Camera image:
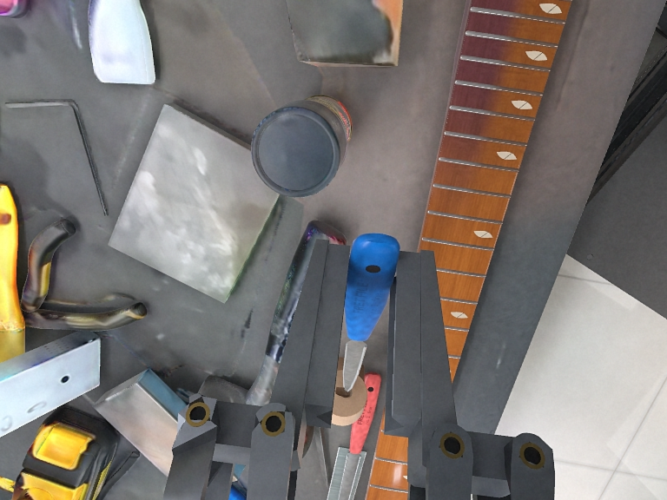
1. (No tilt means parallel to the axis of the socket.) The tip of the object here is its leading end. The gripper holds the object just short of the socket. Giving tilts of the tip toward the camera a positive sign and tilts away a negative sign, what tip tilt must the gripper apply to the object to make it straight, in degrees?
+5°
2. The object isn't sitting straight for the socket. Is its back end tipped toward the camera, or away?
Toward
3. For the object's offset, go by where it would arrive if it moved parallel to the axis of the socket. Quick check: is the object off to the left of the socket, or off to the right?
It's off to the right.
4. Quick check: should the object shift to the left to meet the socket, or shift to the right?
It should shift to the left.
